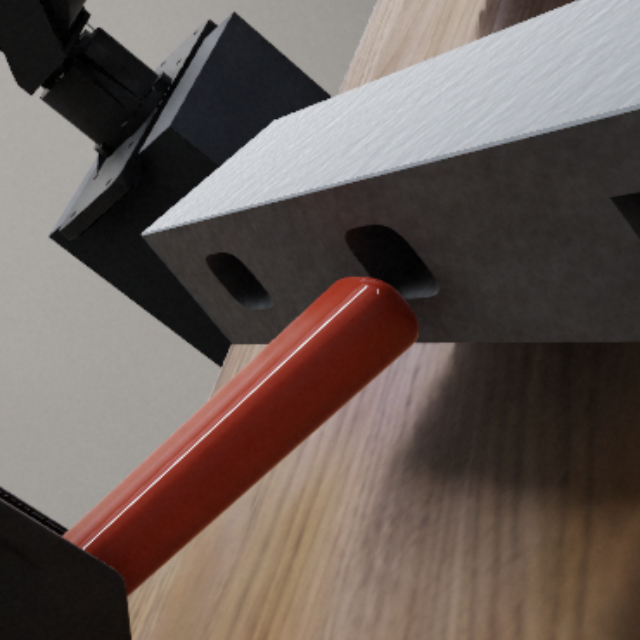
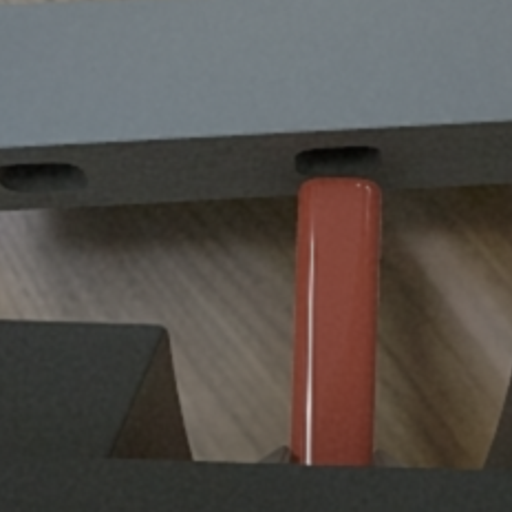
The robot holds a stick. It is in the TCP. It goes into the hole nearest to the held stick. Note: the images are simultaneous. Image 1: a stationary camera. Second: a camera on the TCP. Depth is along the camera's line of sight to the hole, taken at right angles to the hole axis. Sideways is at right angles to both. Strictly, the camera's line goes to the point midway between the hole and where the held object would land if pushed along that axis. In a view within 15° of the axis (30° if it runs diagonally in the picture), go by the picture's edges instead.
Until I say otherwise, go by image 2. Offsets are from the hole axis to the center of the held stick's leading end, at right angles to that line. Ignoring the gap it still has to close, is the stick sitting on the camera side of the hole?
No
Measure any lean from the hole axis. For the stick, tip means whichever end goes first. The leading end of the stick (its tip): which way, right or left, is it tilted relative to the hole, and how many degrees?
Right, 5°
